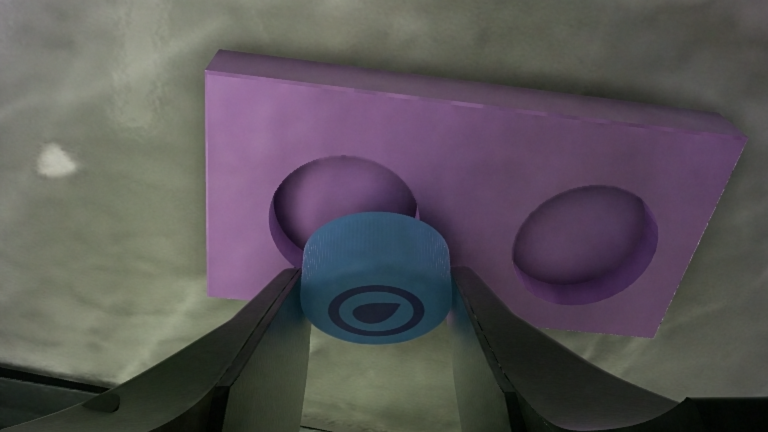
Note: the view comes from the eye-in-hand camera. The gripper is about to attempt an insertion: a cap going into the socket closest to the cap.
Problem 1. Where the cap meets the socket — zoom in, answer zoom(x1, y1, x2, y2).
zoom(200, 20, 590, 410)
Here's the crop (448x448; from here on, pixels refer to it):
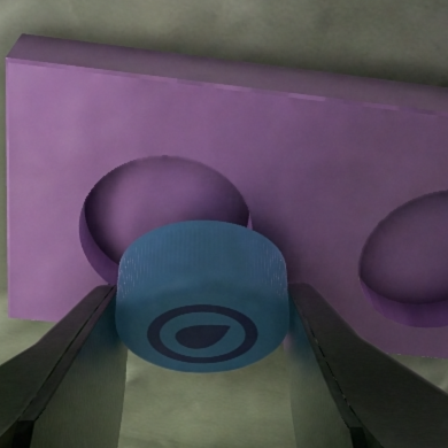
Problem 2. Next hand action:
Tilt the cap's rear end 18° toward the viewer, pivoting on its leading end. Shift the cap 0.76 cm to the left and 0.48 cm toward the viewer. Then push it straight in.
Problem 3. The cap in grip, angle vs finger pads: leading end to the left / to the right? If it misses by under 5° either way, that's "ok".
ok
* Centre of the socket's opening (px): (165, 233)
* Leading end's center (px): (202, 274)
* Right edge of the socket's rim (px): (251, 235)
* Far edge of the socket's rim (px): (165, 302)
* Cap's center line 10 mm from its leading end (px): (202, 317)
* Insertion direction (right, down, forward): [-0.02, -0.52, 0.85]
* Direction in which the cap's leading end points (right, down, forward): [-0.01, -0.76, 0.64]
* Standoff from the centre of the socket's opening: 0.72 cm
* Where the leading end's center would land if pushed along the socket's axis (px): (202, 254)
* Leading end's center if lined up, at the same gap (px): (164, 253)
